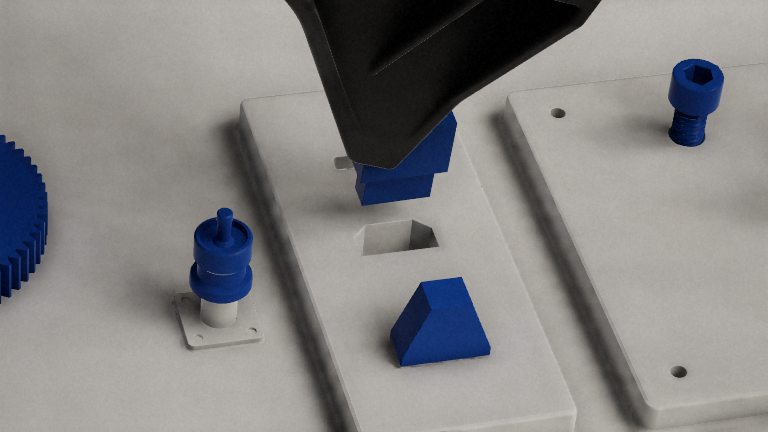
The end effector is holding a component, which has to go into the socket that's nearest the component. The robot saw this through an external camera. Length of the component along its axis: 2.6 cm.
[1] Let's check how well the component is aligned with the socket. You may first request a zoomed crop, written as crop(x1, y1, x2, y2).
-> crop(340, 140, 490, 290)
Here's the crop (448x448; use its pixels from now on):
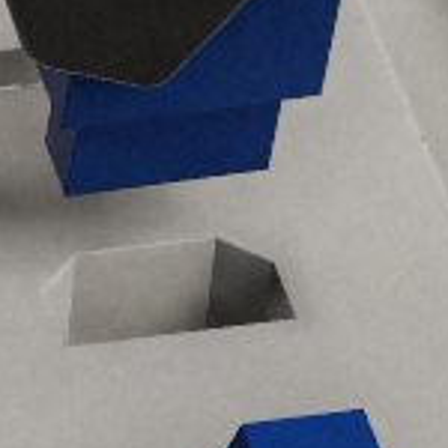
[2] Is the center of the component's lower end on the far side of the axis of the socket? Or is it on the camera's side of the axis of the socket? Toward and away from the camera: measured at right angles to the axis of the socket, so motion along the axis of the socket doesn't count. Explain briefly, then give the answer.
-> Lower end at x=153, y=146, socket at x=163, y=287
Gap along the axis ≈ 8.4 mm
Pushed straight in, it lands at x=144, y=226
Its miss has a component of 59.3 px away from the camera
Scale that way ≈ 8.62 px/mm
Offset = 59.3 / 8.62 = 6.9 mm
Answer: Far side
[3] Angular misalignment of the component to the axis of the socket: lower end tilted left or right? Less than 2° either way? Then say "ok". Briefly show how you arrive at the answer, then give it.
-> Lower end at x=153, y=146
10 mm back along its center line: x=169, y=58
If it were straight, that would be at x=163, y=49
The difference has a component of 6.5 px right
At about 13.01 px/mm, that's 6.5 / 13.01 = 0.5 mm
Its tail end leans asin(0.5 / 10) = 3° that way, so its lower end points left
Answer: Left
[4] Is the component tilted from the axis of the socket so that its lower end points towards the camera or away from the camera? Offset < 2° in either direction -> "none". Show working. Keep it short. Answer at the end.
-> If it were straight, the component would be seen about 48° from end-on
It's seen about 43° from end-on
Its tail end leans 48 - 43 = 5° towards the camera, so its lower end points away from the camera
Answer: Away
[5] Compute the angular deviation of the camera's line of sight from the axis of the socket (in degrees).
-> 48°
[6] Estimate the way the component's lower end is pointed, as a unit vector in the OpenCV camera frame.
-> [-0.12, 0.67, 0.73]
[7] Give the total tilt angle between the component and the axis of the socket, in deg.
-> 6°
